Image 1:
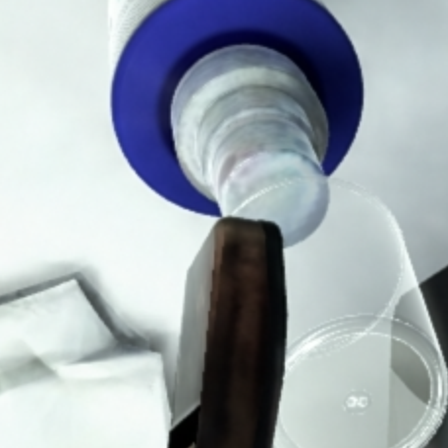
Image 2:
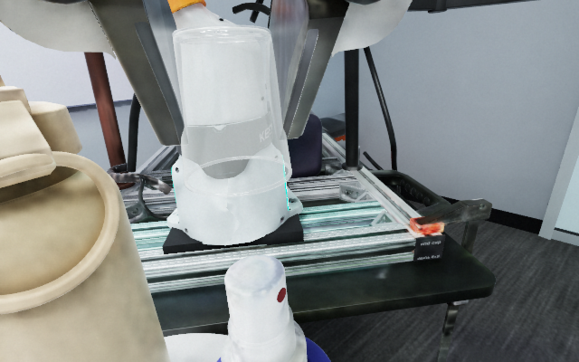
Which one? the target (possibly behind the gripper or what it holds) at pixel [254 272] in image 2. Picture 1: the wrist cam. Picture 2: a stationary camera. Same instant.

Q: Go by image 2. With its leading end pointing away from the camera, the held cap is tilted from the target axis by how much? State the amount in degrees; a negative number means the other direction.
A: 1

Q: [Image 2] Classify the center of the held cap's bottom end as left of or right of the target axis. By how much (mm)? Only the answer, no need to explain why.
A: Left, 1.0 mm

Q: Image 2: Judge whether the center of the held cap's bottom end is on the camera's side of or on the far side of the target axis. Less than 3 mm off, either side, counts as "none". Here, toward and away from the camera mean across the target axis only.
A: none
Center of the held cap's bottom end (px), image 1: (305, 269)
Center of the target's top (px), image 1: (276, 202)
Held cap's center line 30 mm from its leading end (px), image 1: (352, 388)
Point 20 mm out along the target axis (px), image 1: (296, 254)
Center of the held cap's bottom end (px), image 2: (239, 174)
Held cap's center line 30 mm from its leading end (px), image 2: (224, 47)
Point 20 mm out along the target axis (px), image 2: (247, 211)
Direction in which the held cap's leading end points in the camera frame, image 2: [0.04, 0.92, 0.38]
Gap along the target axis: 29.7 mm
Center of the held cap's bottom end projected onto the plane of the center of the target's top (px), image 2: (251, 268)
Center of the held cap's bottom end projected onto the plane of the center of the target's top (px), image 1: (274, 188)
